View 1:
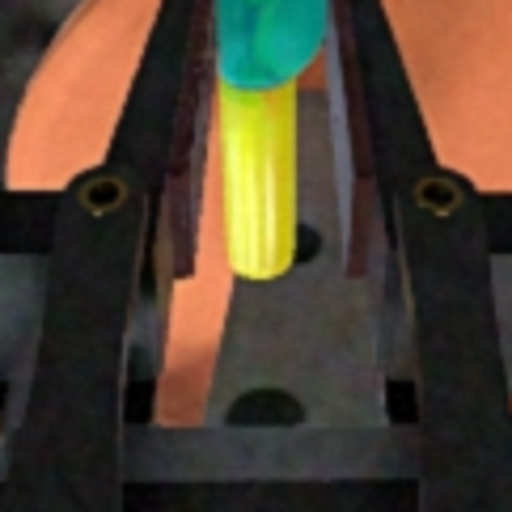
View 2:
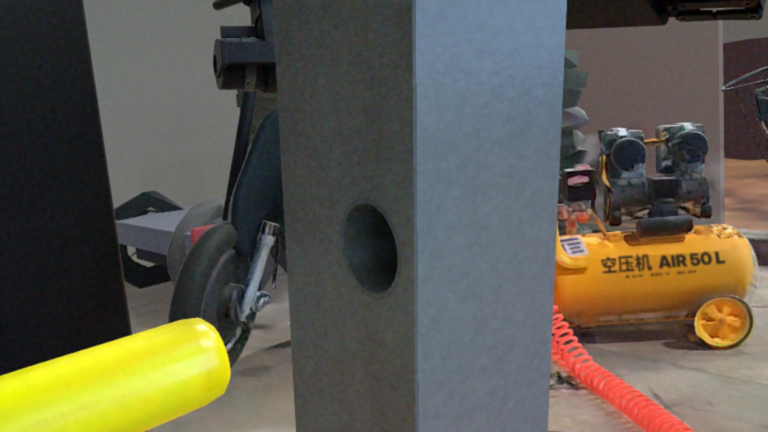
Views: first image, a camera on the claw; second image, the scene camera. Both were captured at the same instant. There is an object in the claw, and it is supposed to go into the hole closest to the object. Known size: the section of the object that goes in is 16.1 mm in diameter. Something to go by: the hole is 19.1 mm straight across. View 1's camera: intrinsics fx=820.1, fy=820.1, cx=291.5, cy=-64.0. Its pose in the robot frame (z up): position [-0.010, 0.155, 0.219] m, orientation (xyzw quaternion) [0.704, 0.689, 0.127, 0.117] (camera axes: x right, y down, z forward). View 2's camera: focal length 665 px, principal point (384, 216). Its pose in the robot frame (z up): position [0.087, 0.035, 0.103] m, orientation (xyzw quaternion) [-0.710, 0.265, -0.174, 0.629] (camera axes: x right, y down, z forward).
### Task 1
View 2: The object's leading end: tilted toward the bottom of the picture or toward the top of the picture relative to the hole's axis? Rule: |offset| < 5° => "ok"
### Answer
ok
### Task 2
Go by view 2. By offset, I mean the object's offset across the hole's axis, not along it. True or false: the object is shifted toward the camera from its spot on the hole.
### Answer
False
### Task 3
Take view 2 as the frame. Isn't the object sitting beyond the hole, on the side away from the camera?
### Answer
Yes
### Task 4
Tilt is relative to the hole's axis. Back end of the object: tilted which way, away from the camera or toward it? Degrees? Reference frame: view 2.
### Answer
Away from the camera, 1.9°
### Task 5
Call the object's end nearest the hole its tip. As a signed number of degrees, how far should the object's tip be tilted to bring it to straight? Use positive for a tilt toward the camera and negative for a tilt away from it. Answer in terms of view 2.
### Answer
-1.9°
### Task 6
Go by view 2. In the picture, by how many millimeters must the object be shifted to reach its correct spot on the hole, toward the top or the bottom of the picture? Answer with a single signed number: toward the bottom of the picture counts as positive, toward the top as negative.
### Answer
-12.1 mm
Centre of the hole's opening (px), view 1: (265, 422)
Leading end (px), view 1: (261, 266)
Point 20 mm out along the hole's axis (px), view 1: (262, 357)
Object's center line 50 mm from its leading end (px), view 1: (257, 71)
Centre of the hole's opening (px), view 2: (369, 248)
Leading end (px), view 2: (220, 352)
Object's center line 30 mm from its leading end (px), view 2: (40, 418)
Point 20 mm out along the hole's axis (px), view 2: (284, 268)
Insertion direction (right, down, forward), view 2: [0.80, -0.16, 0.58]
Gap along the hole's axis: 34.6 mm
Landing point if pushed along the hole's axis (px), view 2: (374, 306)
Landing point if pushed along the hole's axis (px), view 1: (265, 377)
